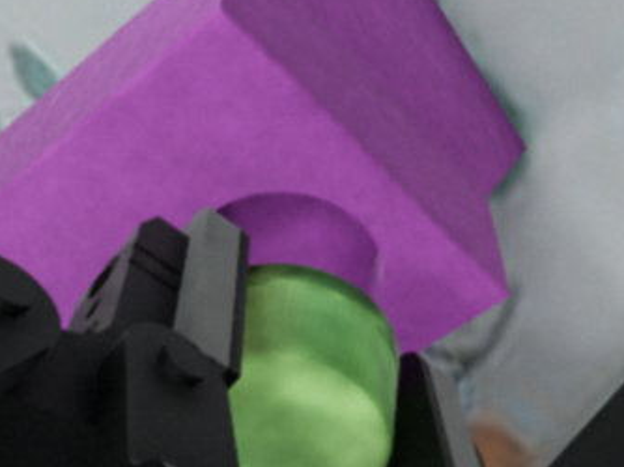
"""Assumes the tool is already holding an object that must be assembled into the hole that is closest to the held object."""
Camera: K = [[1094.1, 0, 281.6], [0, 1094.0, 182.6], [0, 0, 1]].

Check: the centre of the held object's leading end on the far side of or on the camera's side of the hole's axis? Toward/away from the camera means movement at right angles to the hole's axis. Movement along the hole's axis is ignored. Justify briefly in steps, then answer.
Leading end at (287,351), hole at (281,275)
Gap along the axis ≈ 33.1 mm
Pushed straight in, it lands at (292,212)
Its miss has a component of 63.3 px towards the camera
Scale that way ≈ 4.85 px/mm
Offset = 63.3 / 4.85 = 13.1 mm
Answer: camera's side
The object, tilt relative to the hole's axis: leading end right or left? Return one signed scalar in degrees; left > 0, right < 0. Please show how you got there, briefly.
Leading end at (287,351)
10 mm back along its center line: (278,402)
If it were straight, that would be at (286,404)
The difference has a component of 7.5 px left
At about 7.74 px/mm, that's 7.5 / 7.74 = 1.0 mm
Its rear end leans asin(1.0 / 10) = 6° that way, so its leading end points right
Answer: -6
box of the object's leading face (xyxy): [178, 262, 399, 431]
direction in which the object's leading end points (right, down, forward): [0.12, -0.54, 0.83]
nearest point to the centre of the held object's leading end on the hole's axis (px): (275,419)
